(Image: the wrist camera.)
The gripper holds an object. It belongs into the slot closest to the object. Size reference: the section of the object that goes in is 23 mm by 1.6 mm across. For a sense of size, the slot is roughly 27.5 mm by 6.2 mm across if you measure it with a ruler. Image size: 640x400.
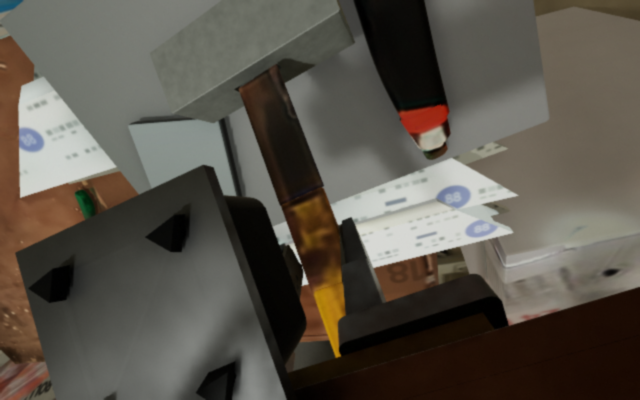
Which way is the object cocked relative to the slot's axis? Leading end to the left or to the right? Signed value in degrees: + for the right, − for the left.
0
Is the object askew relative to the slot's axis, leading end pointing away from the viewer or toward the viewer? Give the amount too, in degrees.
7° away
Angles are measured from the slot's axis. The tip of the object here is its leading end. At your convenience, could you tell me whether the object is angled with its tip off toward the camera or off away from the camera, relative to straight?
Away
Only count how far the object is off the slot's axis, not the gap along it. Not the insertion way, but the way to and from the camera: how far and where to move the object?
13.1 mm farther from the camera
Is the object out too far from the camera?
No
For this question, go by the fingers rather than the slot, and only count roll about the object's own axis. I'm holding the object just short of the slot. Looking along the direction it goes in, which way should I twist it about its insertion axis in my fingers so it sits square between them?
Clockwise
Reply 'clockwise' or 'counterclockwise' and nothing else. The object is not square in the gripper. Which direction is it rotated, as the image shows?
counterclockwise
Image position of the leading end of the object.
[257, 77]
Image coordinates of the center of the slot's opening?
[257, 78]
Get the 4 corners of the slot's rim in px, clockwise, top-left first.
[233, 89], [276, 63], [282, 67], [240, 92]
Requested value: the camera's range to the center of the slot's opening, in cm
17.1 cm
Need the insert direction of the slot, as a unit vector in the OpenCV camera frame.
[-0.36, -0.93, 0.03]
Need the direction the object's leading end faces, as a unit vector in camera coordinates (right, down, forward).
[-0.35, -0.92, 0.16]
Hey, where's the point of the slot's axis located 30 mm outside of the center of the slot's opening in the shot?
[277, 131]
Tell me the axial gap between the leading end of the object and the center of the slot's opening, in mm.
5.7
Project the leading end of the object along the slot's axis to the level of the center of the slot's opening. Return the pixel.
[253, 66]
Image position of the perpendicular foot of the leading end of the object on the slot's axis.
[261, 88]
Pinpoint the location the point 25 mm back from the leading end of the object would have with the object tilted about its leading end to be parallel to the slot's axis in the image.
[275, 124]
